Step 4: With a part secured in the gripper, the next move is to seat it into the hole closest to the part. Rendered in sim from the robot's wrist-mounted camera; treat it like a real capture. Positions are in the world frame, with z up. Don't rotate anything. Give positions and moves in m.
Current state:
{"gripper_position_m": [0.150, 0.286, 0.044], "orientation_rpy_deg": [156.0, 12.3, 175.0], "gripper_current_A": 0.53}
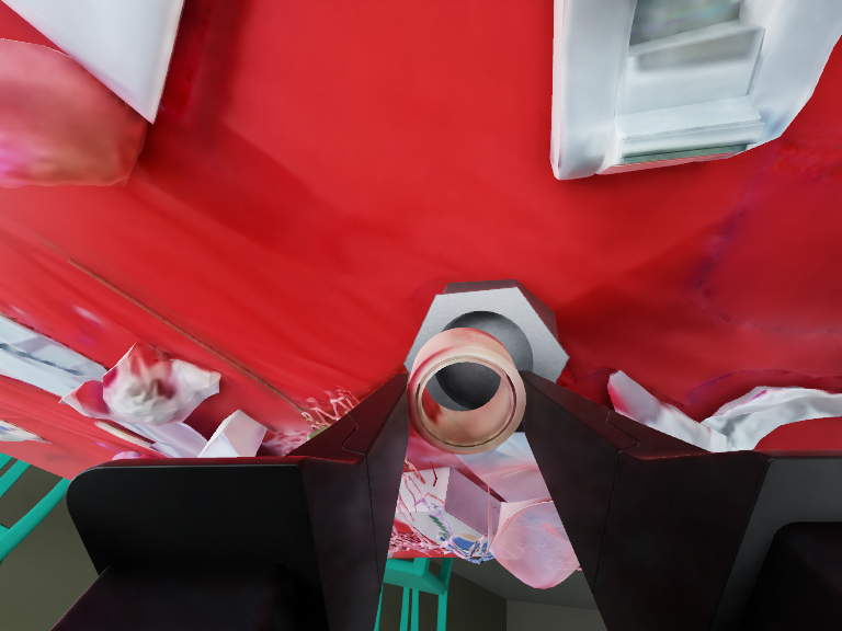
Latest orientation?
[156.0, 12.3, 175.0]
